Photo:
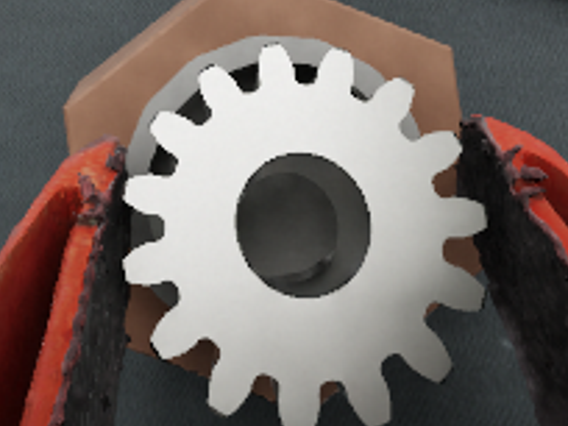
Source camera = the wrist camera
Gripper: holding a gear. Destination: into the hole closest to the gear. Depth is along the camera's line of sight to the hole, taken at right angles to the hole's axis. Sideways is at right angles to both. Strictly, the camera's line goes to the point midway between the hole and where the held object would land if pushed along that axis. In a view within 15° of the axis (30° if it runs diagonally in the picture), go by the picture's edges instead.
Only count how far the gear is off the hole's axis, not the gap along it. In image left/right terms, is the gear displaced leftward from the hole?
Yes
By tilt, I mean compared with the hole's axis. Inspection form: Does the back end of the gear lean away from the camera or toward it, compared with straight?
The back end leans 22° toward the camera.
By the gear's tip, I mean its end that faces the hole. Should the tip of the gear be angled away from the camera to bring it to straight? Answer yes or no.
no
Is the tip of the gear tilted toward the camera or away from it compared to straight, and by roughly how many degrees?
Away from the camera, 22°
